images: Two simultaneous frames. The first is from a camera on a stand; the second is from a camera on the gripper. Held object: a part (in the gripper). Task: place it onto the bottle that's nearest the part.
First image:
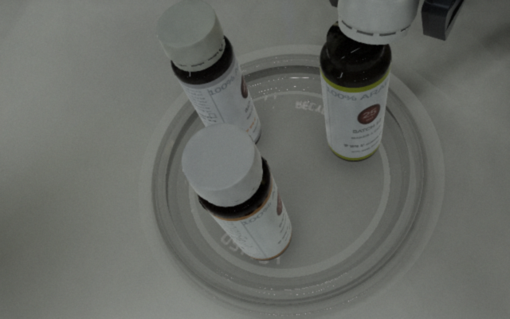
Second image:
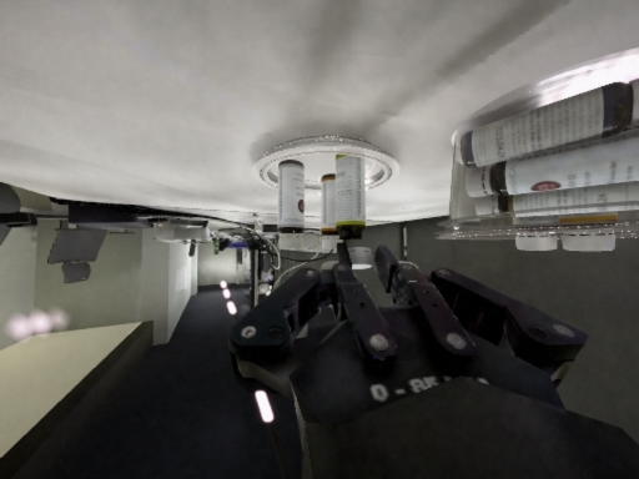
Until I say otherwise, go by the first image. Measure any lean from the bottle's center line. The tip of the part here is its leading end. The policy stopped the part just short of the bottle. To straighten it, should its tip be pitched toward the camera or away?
Its tip should be pitched away from the camera.
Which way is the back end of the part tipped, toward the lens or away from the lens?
Away from the lens
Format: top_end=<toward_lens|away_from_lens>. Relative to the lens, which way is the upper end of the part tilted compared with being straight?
top_end=away_from_lens
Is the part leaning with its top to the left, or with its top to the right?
Top to the right
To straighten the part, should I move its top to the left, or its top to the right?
Top to the left
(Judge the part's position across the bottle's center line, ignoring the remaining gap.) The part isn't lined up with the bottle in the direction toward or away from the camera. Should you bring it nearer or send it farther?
Farther
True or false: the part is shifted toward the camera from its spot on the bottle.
True
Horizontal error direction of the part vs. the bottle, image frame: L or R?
R
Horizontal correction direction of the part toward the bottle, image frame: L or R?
L
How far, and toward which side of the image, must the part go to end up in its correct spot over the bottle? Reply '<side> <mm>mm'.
left 5.3mm
